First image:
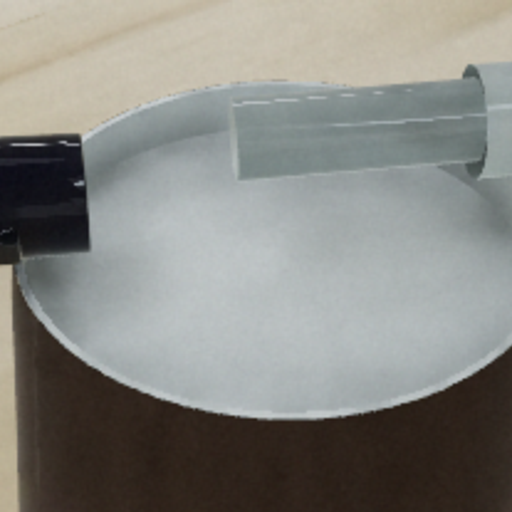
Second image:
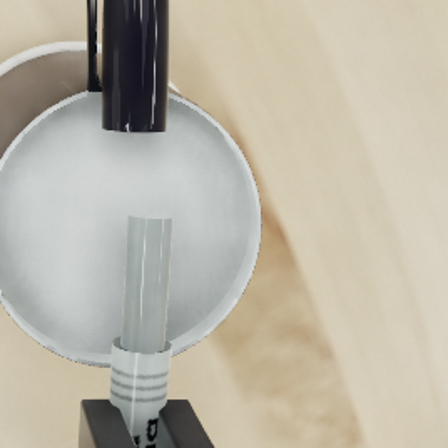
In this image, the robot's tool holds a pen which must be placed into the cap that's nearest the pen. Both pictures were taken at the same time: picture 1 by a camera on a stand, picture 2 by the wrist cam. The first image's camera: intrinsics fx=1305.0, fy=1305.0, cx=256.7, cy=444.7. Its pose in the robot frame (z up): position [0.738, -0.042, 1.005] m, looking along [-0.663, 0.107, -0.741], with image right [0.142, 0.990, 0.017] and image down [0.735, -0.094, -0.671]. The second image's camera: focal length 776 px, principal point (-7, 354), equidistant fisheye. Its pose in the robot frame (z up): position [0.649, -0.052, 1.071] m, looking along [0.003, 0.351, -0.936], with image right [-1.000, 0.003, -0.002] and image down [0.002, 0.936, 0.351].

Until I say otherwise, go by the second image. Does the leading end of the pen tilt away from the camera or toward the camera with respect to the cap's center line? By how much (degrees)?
Away, 2°

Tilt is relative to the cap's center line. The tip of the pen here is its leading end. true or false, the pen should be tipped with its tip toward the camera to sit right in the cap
true

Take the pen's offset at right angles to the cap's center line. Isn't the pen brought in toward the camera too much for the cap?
Yes

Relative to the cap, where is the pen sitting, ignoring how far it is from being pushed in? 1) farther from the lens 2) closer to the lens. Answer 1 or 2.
2
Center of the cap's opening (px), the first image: (86, 193)
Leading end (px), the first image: (233, 140)
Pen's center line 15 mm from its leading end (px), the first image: (369, 128)
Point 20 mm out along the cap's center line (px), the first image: (270, 181)
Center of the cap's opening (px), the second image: (133, 130)
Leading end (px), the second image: (150, 215)
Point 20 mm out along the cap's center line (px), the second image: (130, 229)
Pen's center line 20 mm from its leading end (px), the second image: (144, 313)
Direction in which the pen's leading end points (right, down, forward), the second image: [0.01, -0.94, -0.33]
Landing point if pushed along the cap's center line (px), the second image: (153, 132)
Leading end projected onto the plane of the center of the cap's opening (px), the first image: (82, 149)

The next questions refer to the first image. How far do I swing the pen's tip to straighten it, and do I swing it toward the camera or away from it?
2°, toward the camera

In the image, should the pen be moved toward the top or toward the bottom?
Bottom

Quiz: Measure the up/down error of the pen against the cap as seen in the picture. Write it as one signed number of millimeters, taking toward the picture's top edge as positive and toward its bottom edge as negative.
+4.6 mm
